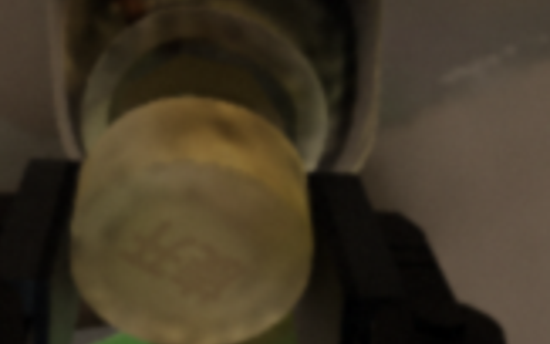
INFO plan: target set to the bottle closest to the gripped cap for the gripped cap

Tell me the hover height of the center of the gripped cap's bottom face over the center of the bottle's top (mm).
6.6

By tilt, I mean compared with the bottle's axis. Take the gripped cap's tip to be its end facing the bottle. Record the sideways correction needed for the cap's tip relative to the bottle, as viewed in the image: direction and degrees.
Right, 6°

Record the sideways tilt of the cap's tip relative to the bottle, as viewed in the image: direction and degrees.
Left, 6°

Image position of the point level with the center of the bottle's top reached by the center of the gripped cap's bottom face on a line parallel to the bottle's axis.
[195, 169]

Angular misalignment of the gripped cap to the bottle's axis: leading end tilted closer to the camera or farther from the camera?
closer

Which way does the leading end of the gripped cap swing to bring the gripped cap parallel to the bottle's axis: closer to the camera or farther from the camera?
farther

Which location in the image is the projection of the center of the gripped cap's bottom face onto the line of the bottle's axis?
[190, 189]

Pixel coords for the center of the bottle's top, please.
[193, 166]

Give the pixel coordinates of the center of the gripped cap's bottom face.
[192, 191]

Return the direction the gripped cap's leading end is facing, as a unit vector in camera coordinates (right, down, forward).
[0.01, -0.47, 0.88]

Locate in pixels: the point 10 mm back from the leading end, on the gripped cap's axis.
[194, 237]

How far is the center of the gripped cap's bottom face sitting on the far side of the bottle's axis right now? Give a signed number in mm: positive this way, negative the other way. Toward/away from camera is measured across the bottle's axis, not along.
0.3

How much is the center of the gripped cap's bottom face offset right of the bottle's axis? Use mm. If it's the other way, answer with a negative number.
0.3

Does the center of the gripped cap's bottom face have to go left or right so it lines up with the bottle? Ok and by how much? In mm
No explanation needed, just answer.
0.3 mm left
